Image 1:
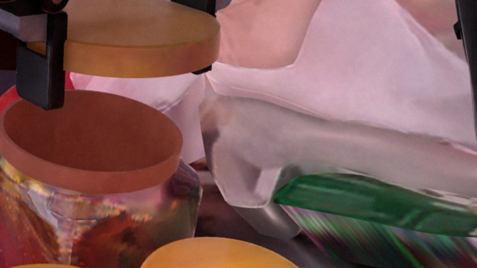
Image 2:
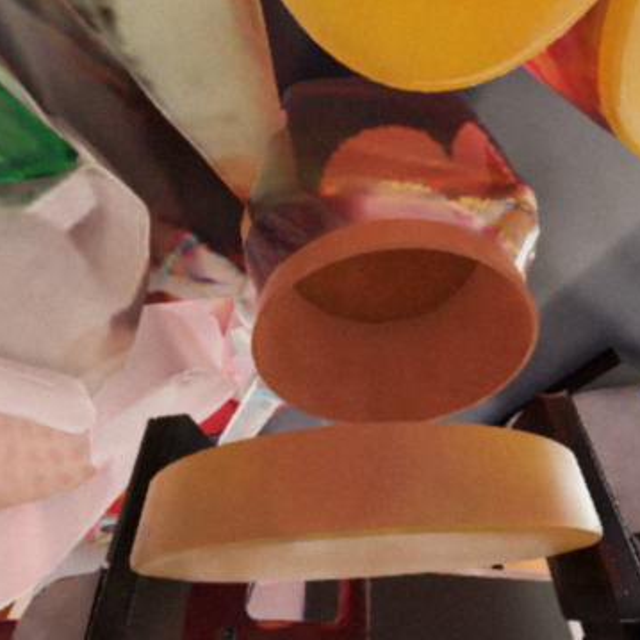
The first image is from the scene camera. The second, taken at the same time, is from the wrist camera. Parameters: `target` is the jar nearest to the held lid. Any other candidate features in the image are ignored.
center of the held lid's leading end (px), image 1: [120, 46]
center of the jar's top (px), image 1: [92, 128]
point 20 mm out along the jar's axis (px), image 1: [98, 83]
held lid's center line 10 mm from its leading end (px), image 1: [121, 21]
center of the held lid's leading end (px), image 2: [366, 497]
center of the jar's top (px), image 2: [394, 358]
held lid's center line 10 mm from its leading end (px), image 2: [369, 555]
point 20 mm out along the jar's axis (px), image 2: [402, 428]
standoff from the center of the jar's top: 34.6 mm
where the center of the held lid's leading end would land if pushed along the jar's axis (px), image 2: [360, 360]
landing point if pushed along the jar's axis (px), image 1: [109, 123]

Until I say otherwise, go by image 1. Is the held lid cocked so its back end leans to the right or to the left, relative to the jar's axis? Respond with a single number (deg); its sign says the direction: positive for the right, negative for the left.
-5

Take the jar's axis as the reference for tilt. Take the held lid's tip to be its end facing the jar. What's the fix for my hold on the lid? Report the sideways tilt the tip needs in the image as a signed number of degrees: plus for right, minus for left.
-5°

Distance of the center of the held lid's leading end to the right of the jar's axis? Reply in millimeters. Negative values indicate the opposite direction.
6.5

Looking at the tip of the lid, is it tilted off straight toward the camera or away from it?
Toward

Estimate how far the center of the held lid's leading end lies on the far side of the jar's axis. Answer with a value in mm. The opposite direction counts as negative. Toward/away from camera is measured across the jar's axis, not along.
6.4

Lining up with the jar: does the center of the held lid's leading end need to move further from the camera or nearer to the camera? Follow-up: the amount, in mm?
nearer, 6.4 mm

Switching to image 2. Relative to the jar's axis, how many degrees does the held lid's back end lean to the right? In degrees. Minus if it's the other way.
0

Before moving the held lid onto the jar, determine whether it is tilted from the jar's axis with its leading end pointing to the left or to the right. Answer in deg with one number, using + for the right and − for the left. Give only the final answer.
0
